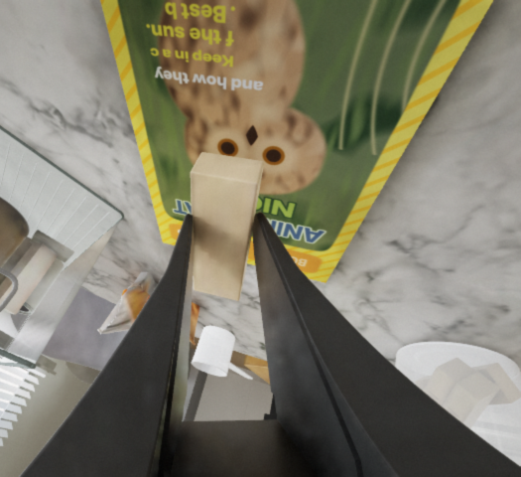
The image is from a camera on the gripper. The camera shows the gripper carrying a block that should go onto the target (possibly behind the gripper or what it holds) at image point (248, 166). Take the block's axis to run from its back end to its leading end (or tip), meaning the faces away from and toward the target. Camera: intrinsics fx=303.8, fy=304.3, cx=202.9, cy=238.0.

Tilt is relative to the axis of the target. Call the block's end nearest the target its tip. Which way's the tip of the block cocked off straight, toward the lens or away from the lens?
Away
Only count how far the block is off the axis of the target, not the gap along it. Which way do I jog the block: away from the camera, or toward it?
toward
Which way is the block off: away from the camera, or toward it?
away
